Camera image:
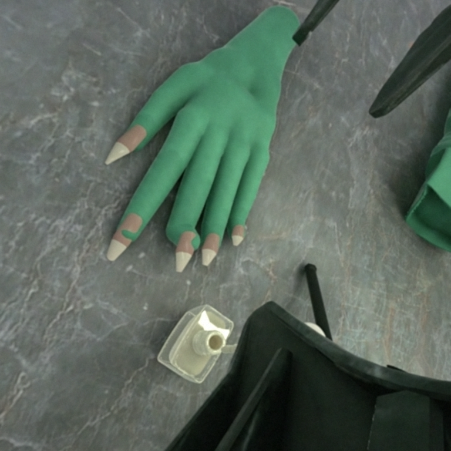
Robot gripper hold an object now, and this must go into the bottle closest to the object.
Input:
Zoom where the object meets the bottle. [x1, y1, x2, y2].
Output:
[170, 300, 270, 400]
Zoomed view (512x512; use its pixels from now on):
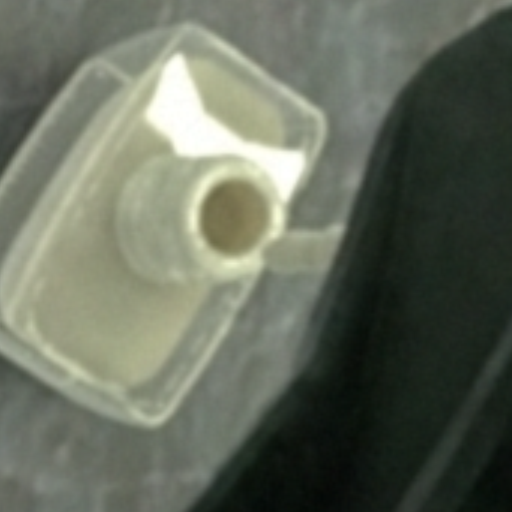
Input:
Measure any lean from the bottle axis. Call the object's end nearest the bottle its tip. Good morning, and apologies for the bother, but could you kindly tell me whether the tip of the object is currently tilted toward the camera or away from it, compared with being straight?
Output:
Toward
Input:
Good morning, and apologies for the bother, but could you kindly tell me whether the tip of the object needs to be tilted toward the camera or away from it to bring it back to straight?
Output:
Away
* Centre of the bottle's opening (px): (234, 216)
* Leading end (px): (270, 252)
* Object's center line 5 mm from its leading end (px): (299, 251)
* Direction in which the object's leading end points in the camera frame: [-0.51, 0.29, 0.81]
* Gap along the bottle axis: 7.2 mm
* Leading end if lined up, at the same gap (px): (268, 215)
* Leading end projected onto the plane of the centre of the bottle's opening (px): (236, 251)
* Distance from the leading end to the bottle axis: 3.1 mm
